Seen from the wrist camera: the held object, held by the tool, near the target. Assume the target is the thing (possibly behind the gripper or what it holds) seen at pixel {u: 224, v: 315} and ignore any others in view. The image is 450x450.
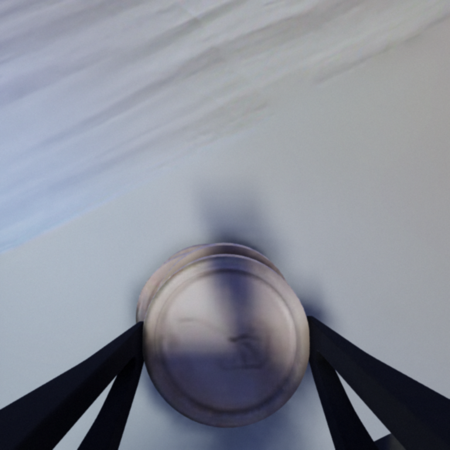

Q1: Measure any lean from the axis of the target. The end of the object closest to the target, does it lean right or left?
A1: It leans right.
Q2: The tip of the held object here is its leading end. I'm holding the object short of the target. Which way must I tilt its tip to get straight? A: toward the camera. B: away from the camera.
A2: A
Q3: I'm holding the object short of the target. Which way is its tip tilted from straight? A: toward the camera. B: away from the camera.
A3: B
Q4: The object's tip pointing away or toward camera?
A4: away
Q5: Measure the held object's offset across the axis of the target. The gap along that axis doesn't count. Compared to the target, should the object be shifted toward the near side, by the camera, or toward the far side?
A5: Toward the near side, 3.5 mm.
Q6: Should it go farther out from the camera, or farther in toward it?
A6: Farther in toward the camera, 3.5 mm.
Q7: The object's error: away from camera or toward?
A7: Away from the camera.
